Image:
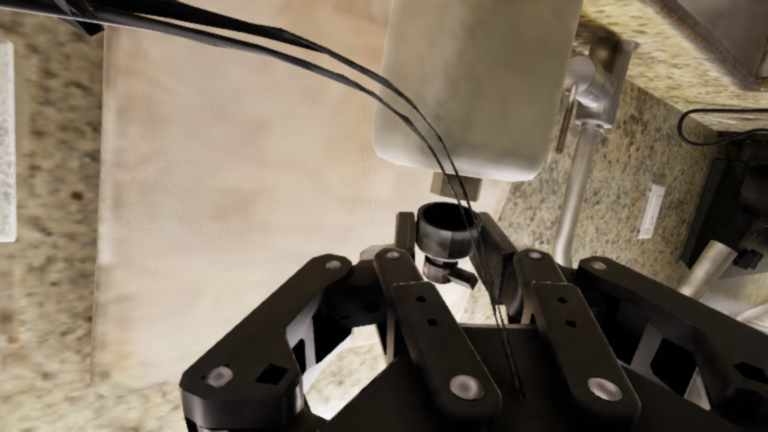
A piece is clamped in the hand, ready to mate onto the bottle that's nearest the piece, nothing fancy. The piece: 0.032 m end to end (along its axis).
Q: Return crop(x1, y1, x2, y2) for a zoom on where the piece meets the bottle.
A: crop(380, 170, 530, 320)
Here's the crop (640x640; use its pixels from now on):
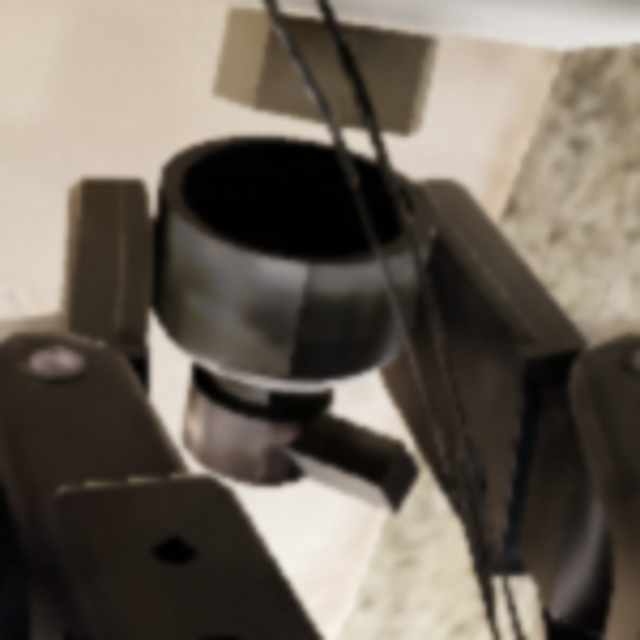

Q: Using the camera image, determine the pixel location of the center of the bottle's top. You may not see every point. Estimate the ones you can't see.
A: [315, 113]

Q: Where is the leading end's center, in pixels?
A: [296, 190]

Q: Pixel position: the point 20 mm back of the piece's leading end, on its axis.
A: [265, 362]

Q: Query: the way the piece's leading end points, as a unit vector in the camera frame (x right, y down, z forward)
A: [0.07, -0.85, -0.53]

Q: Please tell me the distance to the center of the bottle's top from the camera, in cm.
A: 15.9 cm

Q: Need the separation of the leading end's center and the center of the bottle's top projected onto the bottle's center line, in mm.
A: 7

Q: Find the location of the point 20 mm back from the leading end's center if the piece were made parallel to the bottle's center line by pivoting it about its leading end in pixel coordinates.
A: [253, 396]

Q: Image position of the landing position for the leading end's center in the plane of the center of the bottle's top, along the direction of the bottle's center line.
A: [312, 116]

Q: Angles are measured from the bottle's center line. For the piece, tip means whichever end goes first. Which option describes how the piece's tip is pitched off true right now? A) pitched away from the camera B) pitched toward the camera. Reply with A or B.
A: B

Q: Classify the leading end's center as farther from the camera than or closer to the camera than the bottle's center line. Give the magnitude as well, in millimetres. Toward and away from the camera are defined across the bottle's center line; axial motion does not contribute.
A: Unclear from this view: probably between 8 mm closer and 11 mm farther. A closer look or another angle would help.
